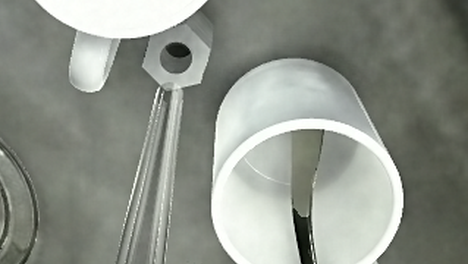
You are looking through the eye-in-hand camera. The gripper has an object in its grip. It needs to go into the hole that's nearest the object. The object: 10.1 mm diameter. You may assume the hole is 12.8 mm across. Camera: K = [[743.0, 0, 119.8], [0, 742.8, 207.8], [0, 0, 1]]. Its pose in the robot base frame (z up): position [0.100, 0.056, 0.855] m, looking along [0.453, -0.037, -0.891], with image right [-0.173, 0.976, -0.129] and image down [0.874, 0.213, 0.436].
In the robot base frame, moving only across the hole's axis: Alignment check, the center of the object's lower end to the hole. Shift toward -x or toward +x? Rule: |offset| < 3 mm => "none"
-x
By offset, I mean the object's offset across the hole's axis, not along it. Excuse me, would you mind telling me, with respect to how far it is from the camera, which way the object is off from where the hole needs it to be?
Too far from the camera
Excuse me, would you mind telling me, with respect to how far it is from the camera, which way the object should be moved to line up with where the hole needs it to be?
Nearer the camera
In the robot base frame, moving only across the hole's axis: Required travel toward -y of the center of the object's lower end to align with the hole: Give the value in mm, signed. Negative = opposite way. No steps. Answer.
+0.9
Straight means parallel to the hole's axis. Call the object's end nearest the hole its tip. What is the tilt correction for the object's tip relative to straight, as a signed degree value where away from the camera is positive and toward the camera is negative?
-3°
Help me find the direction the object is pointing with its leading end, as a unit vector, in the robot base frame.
[0.06, -0.01, -1.00]
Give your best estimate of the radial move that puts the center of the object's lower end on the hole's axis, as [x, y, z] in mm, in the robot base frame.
[-7.8, -0.9, 0.0]
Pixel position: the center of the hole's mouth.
(175, 58)
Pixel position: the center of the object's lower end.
(169, 95)
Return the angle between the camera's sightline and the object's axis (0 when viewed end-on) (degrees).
15 degrees
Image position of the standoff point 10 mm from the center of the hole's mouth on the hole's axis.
(174, 64)
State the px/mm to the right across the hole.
2.5
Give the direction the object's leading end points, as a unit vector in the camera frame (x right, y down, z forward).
[0.11, -0.39, 0.92]
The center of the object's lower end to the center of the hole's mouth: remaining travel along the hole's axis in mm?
Can't tell exactly from nearly end-on: roughly 13 to 45 mm. A look from the side would help.
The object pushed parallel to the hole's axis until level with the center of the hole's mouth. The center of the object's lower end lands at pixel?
(174, 77)
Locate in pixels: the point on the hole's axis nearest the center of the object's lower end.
(171, 75)
